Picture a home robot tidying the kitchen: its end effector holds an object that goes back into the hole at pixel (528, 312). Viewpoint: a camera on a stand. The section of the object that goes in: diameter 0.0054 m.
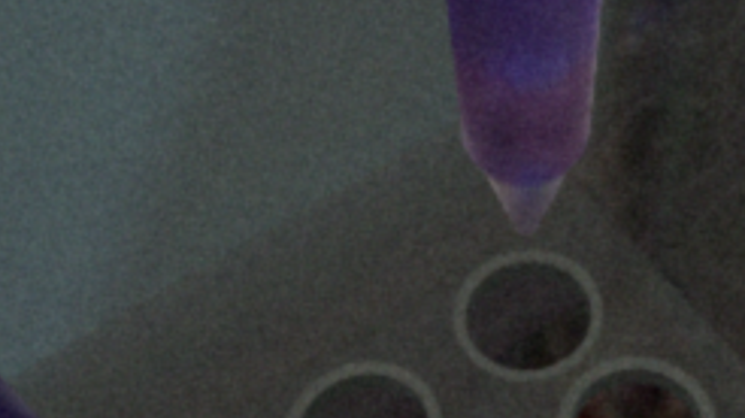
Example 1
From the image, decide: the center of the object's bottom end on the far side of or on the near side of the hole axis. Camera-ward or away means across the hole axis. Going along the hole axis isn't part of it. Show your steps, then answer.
Bottom at (526, 231), hole at (528, 312)
Gap along the axis ≈ 4.4 mm
Pushed straight in, it lands at (529, 257)
Its miss has a component of 54.4 px to the far side
Scale that way ≈ 9.15 px/mm
Offset = 54.4 / 9.15 = 5.9 mm
Answer: far side

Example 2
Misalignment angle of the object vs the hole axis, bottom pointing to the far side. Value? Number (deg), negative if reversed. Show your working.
If it were straight, the object would be seen about 34° from end-on
It's seen about 31° from end-on
Its top leans 34 - 31 = 3° to the near side, so its bottom points to the far side
Answer: 3

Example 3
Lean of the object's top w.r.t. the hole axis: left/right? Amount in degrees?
3° right
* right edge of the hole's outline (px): (591, 305)
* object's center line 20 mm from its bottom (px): (524, 100)
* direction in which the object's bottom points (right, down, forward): [-0.03, 0.54, 0.84]
